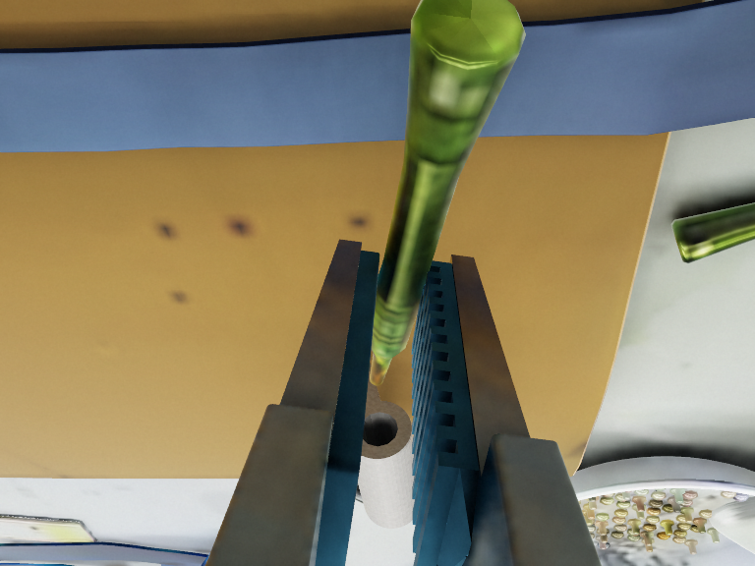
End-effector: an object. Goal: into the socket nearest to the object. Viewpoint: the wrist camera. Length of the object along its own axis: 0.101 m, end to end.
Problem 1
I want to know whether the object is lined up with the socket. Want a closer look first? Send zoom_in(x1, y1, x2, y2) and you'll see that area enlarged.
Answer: zoom_in(250, 250, 480, 480)
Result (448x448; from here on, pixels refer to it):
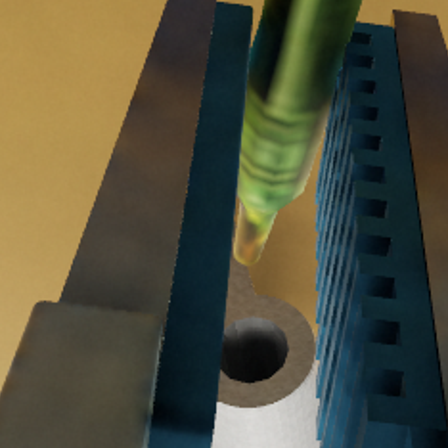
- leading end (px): [247, 251]
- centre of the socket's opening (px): [251, 349]
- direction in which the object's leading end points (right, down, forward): [-0.08, 0.45, 0.89]
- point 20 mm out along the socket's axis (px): [233, 254]
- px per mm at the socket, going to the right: 8.4
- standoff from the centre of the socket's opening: 14.3 mm
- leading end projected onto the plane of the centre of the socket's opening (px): [259, 318]
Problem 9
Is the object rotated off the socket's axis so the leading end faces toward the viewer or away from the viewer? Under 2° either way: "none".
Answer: away
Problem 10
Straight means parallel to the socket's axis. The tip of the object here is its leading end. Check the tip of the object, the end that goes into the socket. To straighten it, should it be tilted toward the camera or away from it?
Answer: Toward the camera
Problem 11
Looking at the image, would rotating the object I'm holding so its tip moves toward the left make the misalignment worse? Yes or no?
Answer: Yes
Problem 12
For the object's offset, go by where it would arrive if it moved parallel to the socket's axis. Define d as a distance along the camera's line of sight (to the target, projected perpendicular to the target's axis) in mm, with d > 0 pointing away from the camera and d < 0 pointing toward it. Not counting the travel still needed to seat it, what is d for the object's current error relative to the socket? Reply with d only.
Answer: 4.0
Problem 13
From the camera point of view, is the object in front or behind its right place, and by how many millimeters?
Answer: Behind, 4.0 mm
